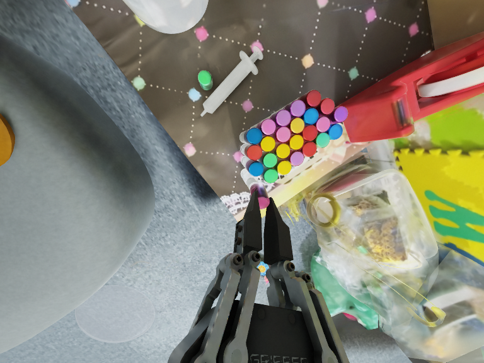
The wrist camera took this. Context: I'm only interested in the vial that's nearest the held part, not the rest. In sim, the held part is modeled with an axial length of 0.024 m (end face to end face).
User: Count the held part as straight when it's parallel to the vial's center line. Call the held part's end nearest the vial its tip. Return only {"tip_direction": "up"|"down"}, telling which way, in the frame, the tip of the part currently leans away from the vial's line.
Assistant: {"tip_direction": "up"}
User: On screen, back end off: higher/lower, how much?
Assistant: Lower, 19°
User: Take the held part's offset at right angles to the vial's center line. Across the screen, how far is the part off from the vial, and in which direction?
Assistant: 2.2 mm to the right
